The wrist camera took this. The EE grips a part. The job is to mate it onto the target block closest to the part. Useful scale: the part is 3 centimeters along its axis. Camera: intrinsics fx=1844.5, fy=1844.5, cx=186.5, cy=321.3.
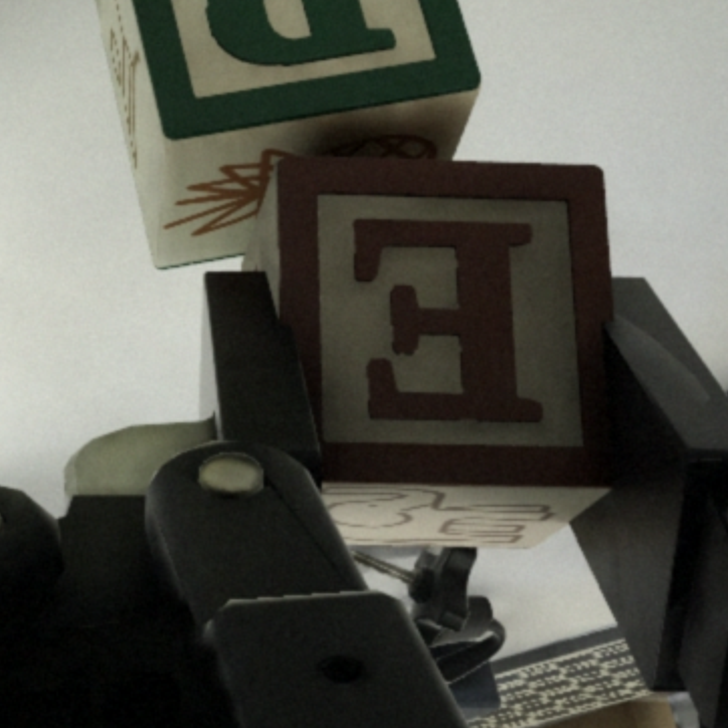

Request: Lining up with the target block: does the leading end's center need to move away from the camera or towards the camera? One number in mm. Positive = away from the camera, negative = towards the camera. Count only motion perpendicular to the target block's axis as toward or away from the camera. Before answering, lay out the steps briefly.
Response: Leading end at (409, 216), target block at (308, 185)
Gap along the axis ≈ 4.8 mm
Pushed straight on, it lands at (396, 172)
Its miss has a component of 11.8 px away from the camera
Scale that way ≈ 4.21 px/mm
Offset = 11.8 / 4.21 = 2.8 mm
Final answer: -2.8
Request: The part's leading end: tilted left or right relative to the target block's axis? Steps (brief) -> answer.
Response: Leading end at (409, 216)
20 mm back along its center line: (417, 418)
If it were straight, that would be at (463, 408)
The difference has a component of 47.5 px left
At about 10.86 px/mm, that's 47.5 / 10.86 = 4.4 mm
Its back end leans asin(4.4 / 20) = 13° that way, so its leading end points right
Final answer: Right
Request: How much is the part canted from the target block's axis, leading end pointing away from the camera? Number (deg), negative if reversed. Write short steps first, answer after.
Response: If it were straight, the part would be seen about 68° from end-on
It's seen about 70° from end-on
Its back end leans 70 - 68 = 2° away from the camera, so its leading end points towards the camera
Final answer: -2
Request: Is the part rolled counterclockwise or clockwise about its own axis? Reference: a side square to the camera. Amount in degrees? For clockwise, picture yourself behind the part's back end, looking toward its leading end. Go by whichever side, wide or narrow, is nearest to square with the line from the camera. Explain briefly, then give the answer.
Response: Across its leading end, its midline runs from (256, 212) to (559, 220)
Square to the camera, that would run from (256, 223) to (564, 209)
So it's rolled about 12° clockwise
Final answer: 12° clockwise
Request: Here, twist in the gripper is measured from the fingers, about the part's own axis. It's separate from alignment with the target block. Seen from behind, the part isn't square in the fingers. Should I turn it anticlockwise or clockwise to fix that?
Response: anticlockwise
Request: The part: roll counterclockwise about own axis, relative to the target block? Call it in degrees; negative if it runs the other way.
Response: -2
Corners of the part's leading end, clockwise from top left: (277, 153), (604, 163), (520, 269), (239, 262)
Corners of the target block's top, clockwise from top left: (163, 138), (487, 83), (430, 224), (152, 273)
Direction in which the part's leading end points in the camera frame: [0.00, -0.96, 0.30]
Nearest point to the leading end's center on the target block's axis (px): (320, 229)
